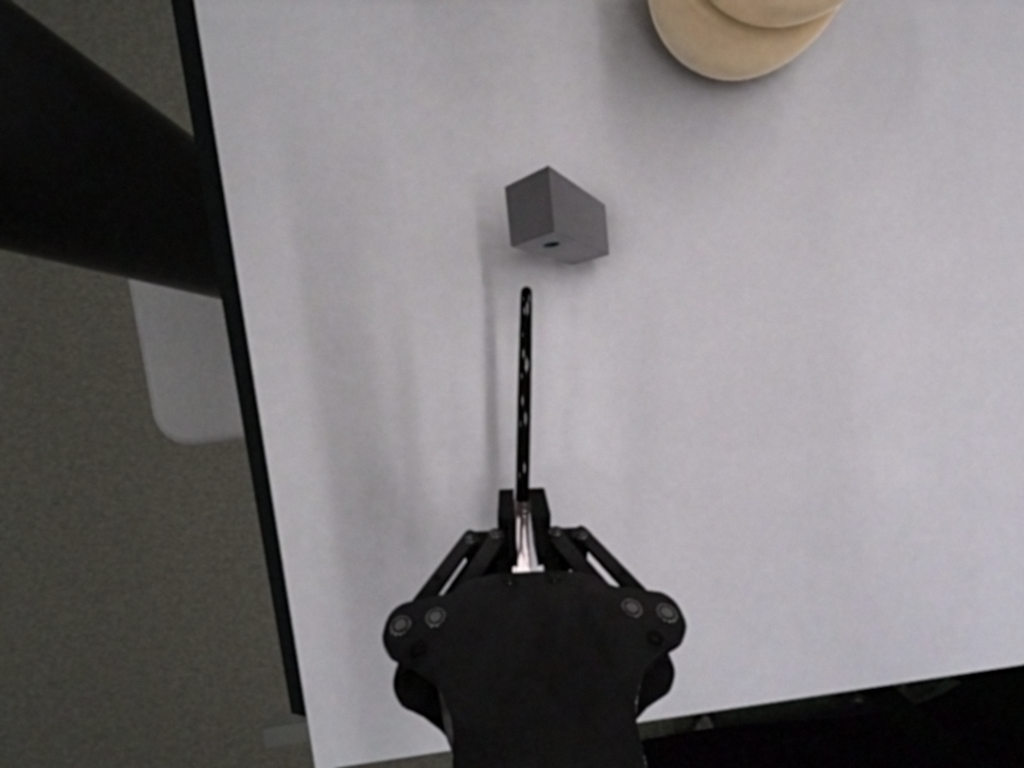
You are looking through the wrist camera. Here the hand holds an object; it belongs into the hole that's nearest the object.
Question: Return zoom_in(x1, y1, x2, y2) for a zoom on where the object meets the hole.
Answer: zoom_in(460, 200, 620, 360)
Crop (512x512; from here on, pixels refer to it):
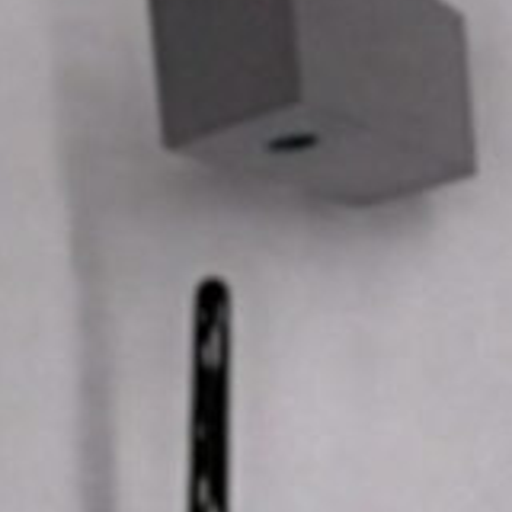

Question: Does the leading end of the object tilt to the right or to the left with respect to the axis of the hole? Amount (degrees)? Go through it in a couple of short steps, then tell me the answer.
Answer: Leading end at [212, 276]
30 mm back along its center line: [209, 488]
If it were straight, that would be at [234, 487]
The difference has a component of 25.2 px to the left
At about 6.95 px/mm, that's 25.2 / 6.95 = 3.6 mm
Its tail end leans asin(3.6 / 30) = 7° that way, so its leading end points to the right
Answer: Right, 7 degrees

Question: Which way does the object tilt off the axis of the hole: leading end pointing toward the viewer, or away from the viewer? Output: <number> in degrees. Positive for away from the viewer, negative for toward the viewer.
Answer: -1

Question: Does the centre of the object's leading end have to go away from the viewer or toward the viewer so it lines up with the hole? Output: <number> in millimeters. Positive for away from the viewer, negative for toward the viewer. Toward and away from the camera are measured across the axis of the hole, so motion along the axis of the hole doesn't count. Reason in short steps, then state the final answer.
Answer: Leading end at [212, 276], hole at [292, 143]
Gap along the axis ≈ 19.4 mm
Pushed straight in, it lands at [198, 137]
Its miss has a component of 19.1 px toward the viewer
Scale that way ≈ 2.19 px/mm
Offset = 19.1 / 2.19 = 8.7 mm
Answer: 8.7
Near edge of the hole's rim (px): [292, 135]
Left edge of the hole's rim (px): [268, 146]
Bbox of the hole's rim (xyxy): [268, 134, 316, 151]
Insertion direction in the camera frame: [-0.10, -0.99, -0.06]
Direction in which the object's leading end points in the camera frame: [0.01, -1.00, -0.09]
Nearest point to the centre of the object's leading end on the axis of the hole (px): [305, 276]
